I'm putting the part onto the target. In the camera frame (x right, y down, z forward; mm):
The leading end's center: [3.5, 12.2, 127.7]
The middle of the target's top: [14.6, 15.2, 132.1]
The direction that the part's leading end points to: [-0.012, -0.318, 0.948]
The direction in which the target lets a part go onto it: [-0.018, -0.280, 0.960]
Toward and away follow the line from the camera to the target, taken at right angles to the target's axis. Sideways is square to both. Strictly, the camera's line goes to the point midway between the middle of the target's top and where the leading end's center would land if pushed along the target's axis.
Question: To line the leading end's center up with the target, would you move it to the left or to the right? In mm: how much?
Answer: right, 10.0 mm

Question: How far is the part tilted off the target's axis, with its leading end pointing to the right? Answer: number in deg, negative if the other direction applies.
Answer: 1

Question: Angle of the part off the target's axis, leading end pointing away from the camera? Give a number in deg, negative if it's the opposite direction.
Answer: -2

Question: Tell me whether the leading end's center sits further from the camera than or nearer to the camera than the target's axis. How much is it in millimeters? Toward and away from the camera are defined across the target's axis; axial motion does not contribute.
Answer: nearer, 6.5 mm
